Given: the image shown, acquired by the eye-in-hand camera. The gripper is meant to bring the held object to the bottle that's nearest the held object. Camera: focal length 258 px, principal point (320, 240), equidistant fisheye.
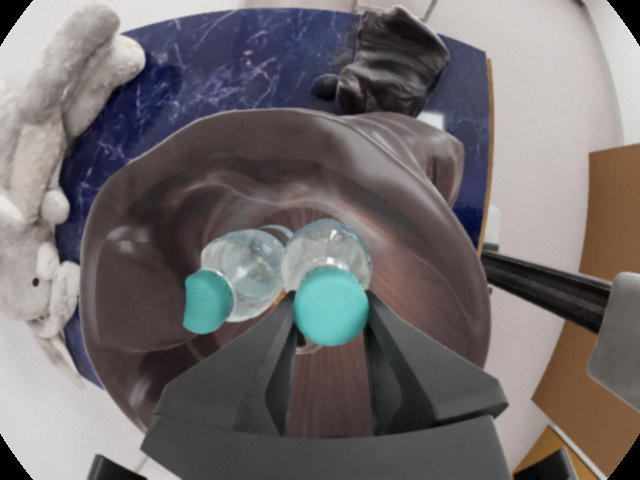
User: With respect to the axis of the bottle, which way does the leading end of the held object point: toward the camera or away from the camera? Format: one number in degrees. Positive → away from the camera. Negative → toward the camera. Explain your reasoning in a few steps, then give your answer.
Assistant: If it were straight, the held object would be seen about 19° from end-on
It's seen about 18° from end-on
Its rear end leans 19 - 18 = 1° toward the camera, so its leading end points away from the camera
So: 1

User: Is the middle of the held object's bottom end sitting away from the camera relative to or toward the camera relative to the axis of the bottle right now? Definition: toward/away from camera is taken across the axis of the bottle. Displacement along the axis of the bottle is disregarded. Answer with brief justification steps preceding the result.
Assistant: Leading end at (330, 300), bottle at (325, 288)
Gap along the axis ≈ 15.0 mm
Pushed straight on, it lands at (329, 291)
Its miss has a component of 2.9 px away from the camera
Scale that way ≈ 1.89 px/mm
Offset = 2.9 / 1.89 = 1.5 mm
So: Away
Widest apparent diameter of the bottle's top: 63 px
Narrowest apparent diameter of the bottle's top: 60 px
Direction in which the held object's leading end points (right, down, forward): [0.01, -0.08, 1.00]
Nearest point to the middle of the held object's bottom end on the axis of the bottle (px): (325, 297)
